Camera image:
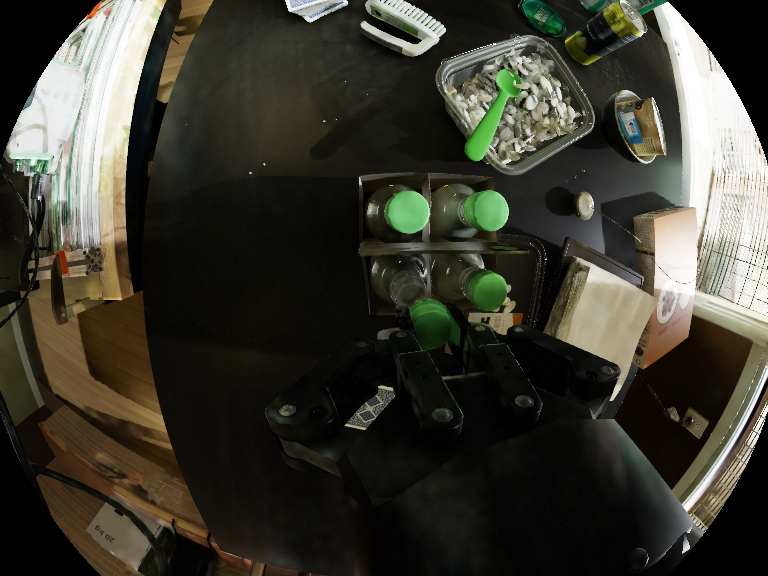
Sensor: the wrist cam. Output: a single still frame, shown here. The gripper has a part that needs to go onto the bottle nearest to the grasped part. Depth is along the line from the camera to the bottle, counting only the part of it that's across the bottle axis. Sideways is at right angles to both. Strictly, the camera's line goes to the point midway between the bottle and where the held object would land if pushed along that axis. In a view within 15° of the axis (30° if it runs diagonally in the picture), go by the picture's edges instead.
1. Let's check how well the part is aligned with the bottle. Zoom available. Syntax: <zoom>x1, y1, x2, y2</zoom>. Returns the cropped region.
<zoom>390, 270, 500, 380</zoom>
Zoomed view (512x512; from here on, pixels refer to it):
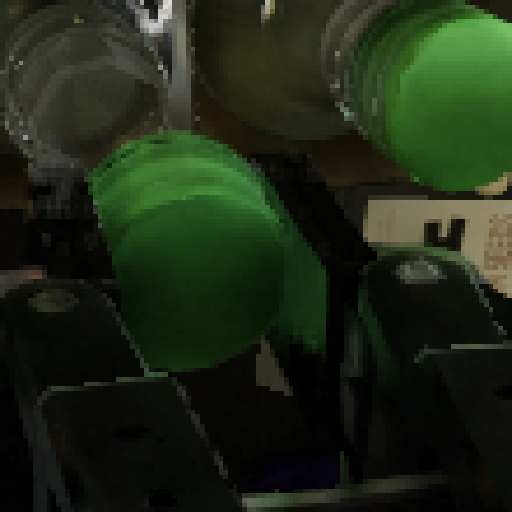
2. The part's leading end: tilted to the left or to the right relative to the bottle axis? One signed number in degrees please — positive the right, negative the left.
5
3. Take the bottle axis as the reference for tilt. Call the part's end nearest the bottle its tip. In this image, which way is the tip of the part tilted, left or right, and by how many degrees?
Right, 5 degrees
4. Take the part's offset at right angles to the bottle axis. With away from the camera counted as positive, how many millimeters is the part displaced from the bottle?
13.1 mm
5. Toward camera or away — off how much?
13.1 mm away from the camera.
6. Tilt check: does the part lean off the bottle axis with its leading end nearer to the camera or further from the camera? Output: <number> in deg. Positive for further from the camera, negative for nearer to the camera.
-8
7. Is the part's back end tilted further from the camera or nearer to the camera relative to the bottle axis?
Further
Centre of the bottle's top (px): [104, 128]
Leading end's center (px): [167, 217]
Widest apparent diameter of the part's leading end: 192 px
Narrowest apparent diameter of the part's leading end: 164 px
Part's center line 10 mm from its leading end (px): [182, 256]
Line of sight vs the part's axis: 31°
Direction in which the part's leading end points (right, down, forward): [-0.05, -0.39, 0.92]
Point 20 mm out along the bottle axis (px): [130, 176]
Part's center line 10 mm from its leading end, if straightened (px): [183, 244]
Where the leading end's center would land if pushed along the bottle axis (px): [159, 203]
